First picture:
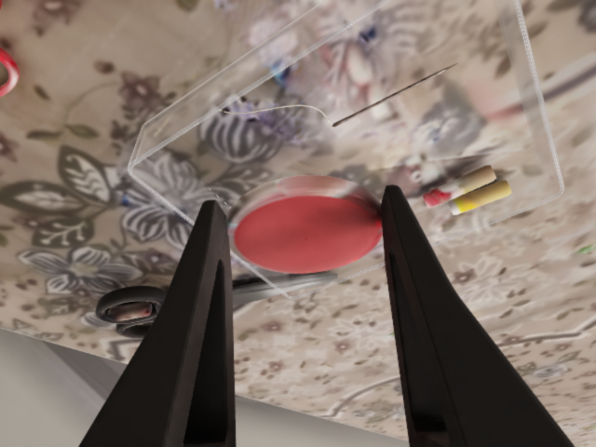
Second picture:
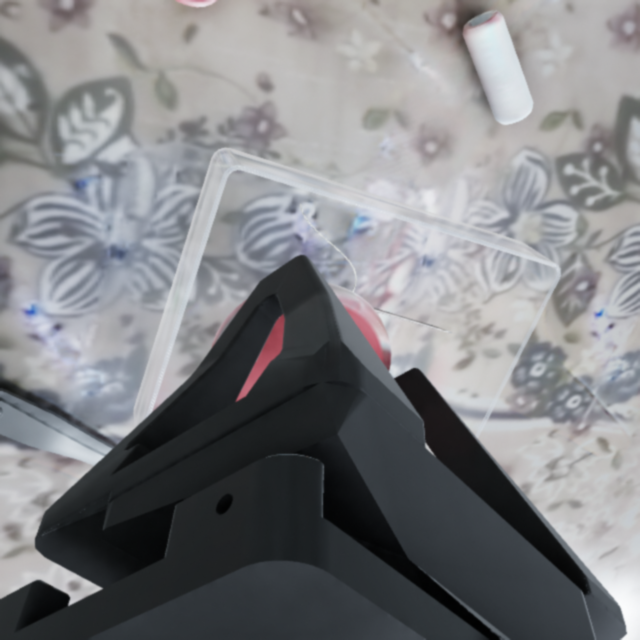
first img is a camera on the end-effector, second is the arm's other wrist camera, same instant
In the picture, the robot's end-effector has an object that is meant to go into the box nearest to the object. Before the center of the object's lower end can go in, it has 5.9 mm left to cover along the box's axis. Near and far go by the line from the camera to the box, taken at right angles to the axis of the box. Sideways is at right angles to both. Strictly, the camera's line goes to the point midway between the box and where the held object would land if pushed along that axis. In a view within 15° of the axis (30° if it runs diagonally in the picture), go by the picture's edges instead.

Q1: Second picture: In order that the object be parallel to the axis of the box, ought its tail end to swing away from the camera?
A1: No

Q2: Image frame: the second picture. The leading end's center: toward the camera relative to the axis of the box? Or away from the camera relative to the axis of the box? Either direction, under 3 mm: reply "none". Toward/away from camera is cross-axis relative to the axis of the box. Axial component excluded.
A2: Toward

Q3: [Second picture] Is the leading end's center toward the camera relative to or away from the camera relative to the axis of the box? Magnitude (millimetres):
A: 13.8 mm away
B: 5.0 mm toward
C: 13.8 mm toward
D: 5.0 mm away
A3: C
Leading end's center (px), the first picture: (304, 223)
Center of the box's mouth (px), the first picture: (356, 182)
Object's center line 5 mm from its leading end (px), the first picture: (305, 237)
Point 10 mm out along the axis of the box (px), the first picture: (361, 207)
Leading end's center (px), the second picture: (300, 357)
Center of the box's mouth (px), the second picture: (356, 359)
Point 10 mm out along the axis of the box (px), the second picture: (367, 376)
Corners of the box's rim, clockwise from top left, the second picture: (230, 165), (562, 268), (445, 496), (137, 454)
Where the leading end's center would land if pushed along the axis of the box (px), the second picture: (294, 347)
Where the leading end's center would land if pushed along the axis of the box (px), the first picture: (303, 209)
